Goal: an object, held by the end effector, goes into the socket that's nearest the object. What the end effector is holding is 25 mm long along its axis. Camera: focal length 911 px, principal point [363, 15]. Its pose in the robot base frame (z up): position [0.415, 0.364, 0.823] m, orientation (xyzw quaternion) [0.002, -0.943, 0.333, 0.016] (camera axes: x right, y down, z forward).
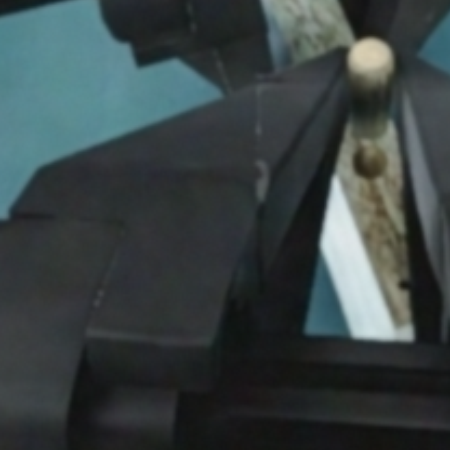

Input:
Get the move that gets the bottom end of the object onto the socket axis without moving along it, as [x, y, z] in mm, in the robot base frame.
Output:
[-0.8, -2.3, 0.0]

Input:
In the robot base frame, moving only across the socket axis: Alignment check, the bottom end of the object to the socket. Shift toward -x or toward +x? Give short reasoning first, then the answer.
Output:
Move to the right ≈ 0.7 mm, along [-1.00, 0.07, 0.00]
Move away from the viewer ≈ 2.3 mm, along [-0.07, -1.00, 0.00]
x: 0.7 × -1.0 + 2.3 × -0.07 = -0.9 mm
Final answer: -x

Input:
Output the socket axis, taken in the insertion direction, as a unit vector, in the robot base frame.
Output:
[0.00, 0.00, -1.00]

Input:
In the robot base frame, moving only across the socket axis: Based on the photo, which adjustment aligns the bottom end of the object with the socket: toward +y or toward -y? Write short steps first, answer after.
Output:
Move to the right ≈ 0.7 mm, along [-1.00, 0.07, 0.00]
Move away from the viewer ≈ 2.3 mm, along [-0.07, -1.00, 0.00]
y: 0.7 × 0.07 + 2.3 × -1.0 = -2.3 mm
Final answer: -y

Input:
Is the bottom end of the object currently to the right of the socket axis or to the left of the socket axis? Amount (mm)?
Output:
0.7 mm left

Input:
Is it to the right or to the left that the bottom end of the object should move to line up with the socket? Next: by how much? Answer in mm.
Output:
0.7 mm right

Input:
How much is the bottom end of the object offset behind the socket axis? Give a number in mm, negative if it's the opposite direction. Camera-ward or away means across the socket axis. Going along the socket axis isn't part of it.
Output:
-2.3
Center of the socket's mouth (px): [370, 161]
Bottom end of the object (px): [369, 128]
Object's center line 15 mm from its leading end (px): [370, 84]
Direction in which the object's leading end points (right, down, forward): [-0.01, 0.63, 0.78]
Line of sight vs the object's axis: 32°
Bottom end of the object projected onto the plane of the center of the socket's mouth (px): [366, 171]
